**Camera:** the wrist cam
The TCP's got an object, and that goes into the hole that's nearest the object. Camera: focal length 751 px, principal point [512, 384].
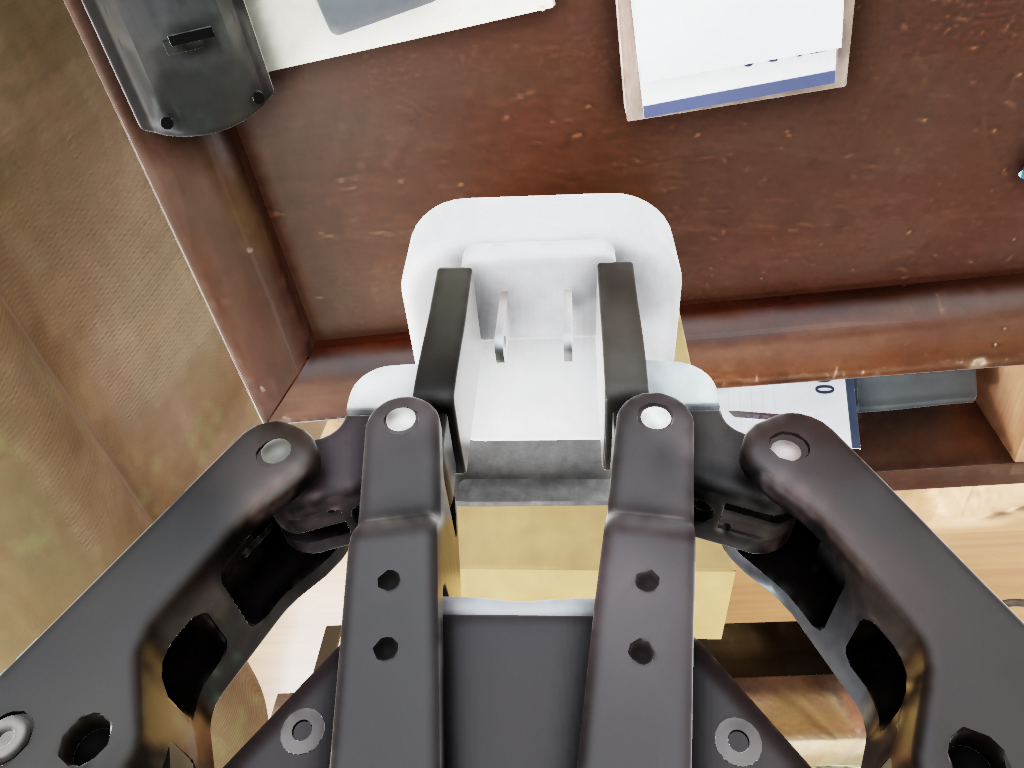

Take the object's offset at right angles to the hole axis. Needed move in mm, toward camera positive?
-11.9 mm
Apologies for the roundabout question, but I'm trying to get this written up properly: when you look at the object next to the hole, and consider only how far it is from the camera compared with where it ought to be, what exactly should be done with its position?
Move it farther from the camera
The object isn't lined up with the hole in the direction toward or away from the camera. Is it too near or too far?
Too near
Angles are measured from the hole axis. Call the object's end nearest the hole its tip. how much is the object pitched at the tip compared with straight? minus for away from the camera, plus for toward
-6°
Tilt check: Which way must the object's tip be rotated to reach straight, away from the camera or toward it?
The tip must be rotated 6° toward the camera.
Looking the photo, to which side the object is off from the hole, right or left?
Left
